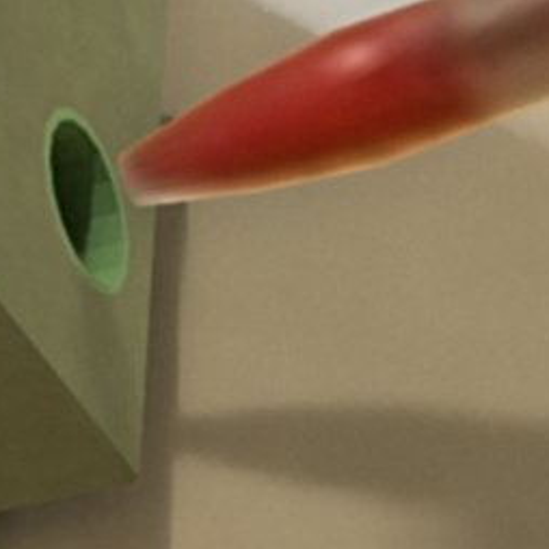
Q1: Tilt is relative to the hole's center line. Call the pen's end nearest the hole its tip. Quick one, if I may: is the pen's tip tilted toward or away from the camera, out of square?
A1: Away
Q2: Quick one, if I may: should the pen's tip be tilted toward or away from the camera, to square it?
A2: Toward
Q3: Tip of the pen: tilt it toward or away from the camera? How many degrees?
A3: Toward, 2°
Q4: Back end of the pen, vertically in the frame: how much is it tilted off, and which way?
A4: 5°, up
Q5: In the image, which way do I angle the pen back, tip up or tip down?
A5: Tip up
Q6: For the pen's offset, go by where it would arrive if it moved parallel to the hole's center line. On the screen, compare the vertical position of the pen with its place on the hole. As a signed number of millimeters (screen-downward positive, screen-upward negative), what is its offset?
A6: -0.8 mm
